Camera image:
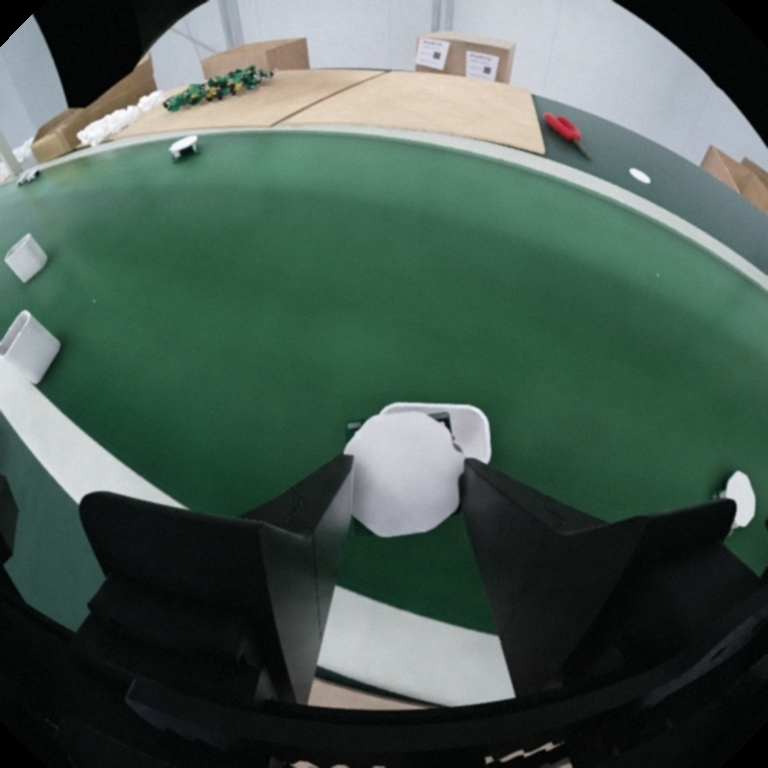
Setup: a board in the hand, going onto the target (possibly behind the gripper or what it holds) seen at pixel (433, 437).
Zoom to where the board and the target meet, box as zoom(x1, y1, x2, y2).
zoom(240, 300, 550, 610)
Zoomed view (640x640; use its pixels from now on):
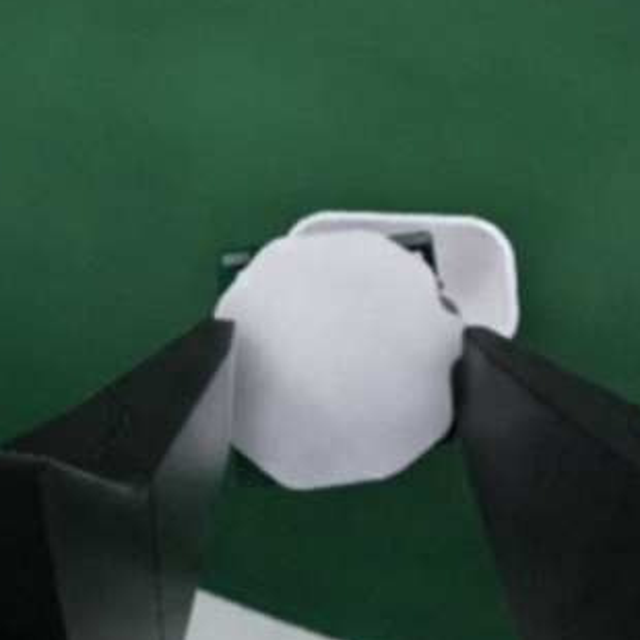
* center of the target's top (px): (400, 284)
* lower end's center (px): (337, 356)
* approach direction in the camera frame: [0.01, 0.46, 0.89]
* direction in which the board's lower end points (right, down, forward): [-0.07, 0.25, 0.96]
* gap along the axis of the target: 7 mm
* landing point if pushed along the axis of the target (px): (335, 366)
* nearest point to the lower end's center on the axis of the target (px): (405, 269)
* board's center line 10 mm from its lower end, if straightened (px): (340, 341)
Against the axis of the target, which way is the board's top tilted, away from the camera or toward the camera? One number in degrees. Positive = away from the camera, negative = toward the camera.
-11
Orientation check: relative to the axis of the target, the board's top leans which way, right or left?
right
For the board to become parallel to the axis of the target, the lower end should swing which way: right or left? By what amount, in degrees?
right, 8°
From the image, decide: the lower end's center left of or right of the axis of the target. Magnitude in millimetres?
left, 6 mm
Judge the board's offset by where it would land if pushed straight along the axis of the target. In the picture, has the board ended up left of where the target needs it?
Yes
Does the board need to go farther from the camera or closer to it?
Farther from the camera, by 18 mm.
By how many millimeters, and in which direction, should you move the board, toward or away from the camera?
18 mm away from the camera
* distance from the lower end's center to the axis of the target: 19 mm
